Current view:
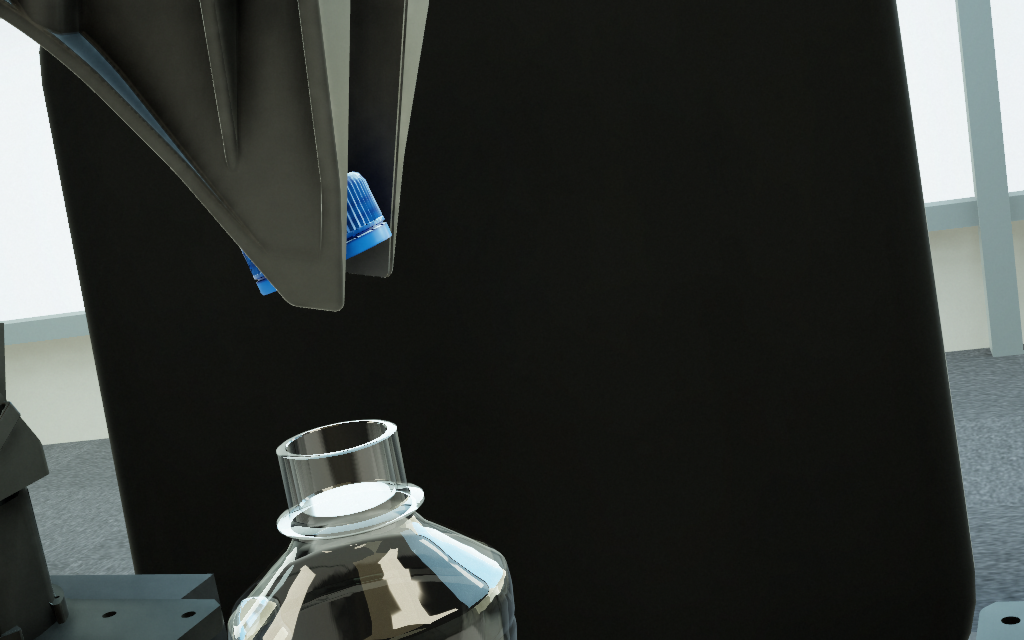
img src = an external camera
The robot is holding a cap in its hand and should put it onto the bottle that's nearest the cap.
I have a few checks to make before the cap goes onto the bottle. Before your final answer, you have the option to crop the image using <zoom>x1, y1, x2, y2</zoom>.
<zoom>200, 220, 510, 530</zoom>
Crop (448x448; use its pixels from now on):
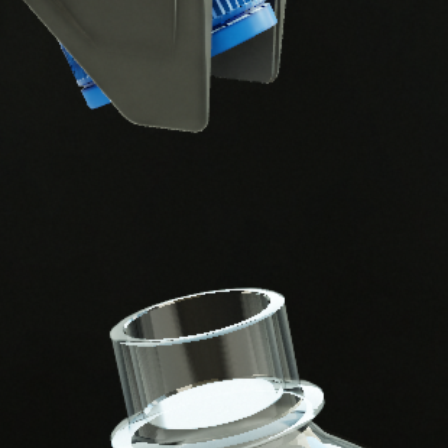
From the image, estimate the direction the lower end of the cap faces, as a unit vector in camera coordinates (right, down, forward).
[0.41, 0.90, 0.13]
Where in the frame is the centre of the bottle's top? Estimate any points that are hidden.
(196, 314)
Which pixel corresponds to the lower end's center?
(184, 65)
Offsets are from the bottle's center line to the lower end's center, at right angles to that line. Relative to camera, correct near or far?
Near
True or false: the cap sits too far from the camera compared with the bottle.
True
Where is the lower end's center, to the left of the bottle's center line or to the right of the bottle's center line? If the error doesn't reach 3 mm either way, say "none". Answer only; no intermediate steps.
right
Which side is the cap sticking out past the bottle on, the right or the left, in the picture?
right
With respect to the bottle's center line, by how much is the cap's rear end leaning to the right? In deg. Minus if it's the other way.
-14
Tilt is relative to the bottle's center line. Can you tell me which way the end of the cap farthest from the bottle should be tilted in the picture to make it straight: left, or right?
Right
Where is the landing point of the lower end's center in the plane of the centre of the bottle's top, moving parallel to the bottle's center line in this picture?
(226, 280)
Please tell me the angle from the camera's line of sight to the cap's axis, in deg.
88
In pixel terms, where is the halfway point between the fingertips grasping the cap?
(201, 101)
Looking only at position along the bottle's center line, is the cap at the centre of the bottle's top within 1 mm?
no
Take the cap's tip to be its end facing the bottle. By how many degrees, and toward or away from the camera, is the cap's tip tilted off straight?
6 degrees, toward the camera.
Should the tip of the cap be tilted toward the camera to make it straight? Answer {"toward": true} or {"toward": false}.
{"toward": false}
